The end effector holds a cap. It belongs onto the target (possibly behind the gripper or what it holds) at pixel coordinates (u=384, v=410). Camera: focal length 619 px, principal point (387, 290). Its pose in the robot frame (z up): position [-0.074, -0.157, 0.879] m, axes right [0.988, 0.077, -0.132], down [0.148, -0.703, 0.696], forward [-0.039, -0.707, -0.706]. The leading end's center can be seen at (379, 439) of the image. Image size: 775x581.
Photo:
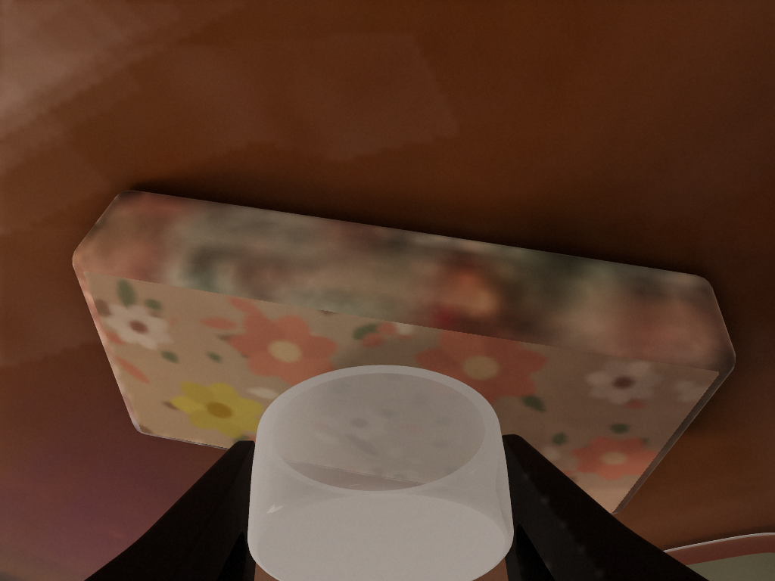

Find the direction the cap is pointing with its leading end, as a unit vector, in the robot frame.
[-0.16, -0.02, -0.99]
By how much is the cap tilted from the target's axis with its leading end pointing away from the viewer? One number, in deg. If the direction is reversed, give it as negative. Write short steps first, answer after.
Leading end at (379, 439)
20 mm back along its center line: (381, 548)
If it were straight, that would be at (361, 547)
The difference has a component of 1.2 px toward the viewer
At about 2.59 px/mm, that's 1.2 / 2.59 = 0.5 mm
Its rear end leans asin(0.5 / 20) = 1° that way, so its leading end points away from the viewer
Final answer: 1
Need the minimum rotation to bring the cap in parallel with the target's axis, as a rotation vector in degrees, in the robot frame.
[1, -9, 0]
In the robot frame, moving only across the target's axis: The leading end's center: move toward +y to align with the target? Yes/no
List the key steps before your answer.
Move to the right ≈ 0.1 mm, along [1.00, -0.02, 0.00]
Move away from the viewer ≈ -2.5 mm, along [-0.02, -1.00, 0.00]
y: 0.1 × -0.02 + -2.5 × -1.0 = 2.5 mm
Final answer: yes
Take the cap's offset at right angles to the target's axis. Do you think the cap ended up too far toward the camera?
No
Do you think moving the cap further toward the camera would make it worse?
No
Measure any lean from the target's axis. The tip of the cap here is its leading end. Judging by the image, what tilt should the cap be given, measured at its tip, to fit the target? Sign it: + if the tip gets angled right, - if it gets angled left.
9°
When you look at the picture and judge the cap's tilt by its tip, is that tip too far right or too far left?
The tip is too far left.
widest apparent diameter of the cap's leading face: 242 px
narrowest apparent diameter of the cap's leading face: 134 px
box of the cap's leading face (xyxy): [257, 363, 499, 497]
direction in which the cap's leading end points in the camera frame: [-0.03, -0.70, 0.72]
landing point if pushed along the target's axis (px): (382, 418)
